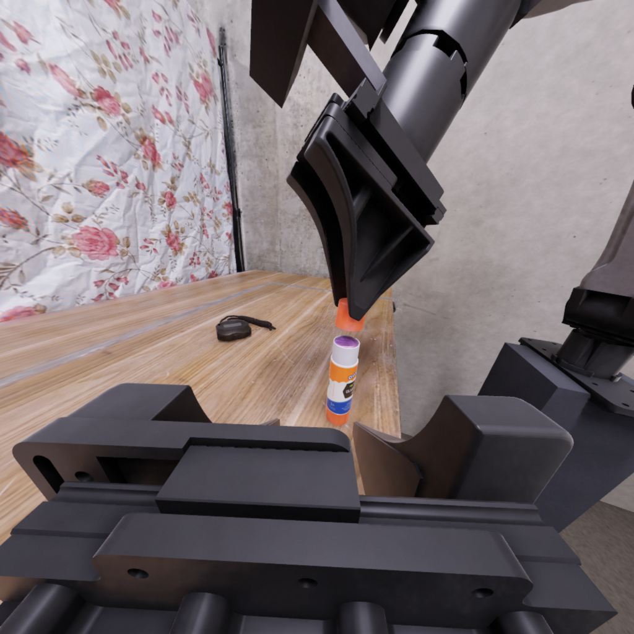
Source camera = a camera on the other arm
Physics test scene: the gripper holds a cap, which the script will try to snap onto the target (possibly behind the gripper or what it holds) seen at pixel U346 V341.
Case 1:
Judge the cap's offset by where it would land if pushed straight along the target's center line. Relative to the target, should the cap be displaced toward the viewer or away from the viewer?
Toward the viewer
